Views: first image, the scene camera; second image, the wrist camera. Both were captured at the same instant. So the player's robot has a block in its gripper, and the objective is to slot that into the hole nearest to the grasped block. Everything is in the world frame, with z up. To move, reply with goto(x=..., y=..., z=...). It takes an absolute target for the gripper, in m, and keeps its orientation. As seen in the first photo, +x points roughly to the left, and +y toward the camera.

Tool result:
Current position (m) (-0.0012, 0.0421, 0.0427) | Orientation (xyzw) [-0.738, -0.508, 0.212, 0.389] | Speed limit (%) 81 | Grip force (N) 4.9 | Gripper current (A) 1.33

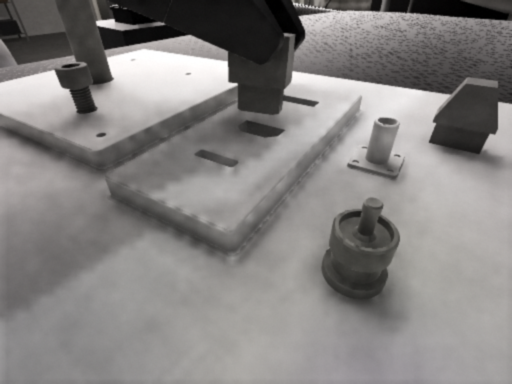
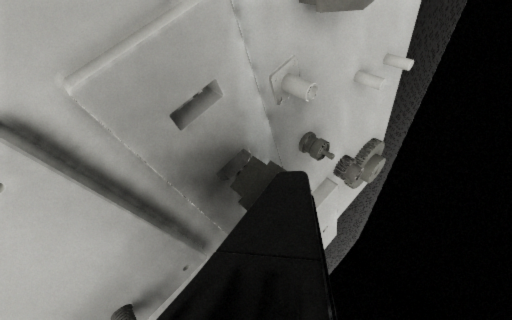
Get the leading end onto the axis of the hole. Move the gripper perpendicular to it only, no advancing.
goto(x=-0.0012, y=0.0425, z=0.0427)
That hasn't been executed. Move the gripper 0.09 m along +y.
goto(x=-0.0012, y=0.1321, z=0.0427)
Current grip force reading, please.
4.9 N
